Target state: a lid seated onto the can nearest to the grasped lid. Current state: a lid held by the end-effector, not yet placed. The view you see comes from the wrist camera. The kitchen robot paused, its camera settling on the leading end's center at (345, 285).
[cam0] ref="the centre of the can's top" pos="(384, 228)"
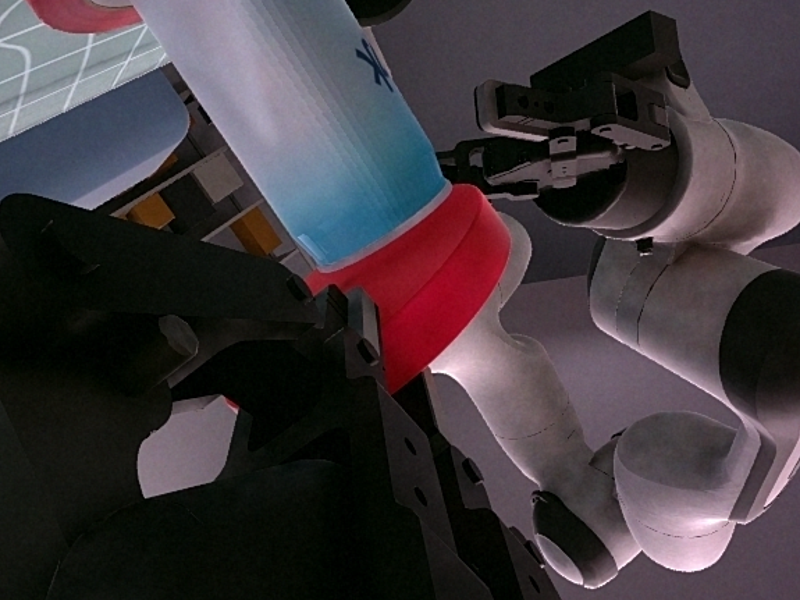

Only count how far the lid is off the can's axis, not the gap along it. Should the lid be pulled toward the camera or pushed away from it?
pushed
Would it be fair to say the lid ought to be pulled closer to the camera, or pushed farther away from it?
pushed
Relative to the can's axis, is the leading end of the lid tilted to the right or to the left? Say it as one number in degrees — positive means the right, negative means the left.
-5.8
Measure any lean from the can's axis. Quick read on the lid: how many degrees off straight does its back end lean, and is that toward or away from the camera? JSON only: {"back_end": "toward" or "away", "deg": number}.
{"back_end": "away", "deg": 2.8}
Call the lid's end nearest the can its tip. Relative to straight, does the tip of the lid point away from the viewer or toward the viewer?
toward
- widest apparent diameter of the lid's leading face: 331 px
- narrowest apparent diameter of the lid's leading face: 86 px
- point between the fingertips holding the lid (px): (361, 360)
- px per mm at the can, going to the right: 3.2
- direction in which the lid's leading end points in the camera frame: [-0.62, -0.74, -0.25]
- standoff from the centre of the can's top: 6 mm
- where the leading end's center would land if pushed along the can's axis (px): (334, 268)
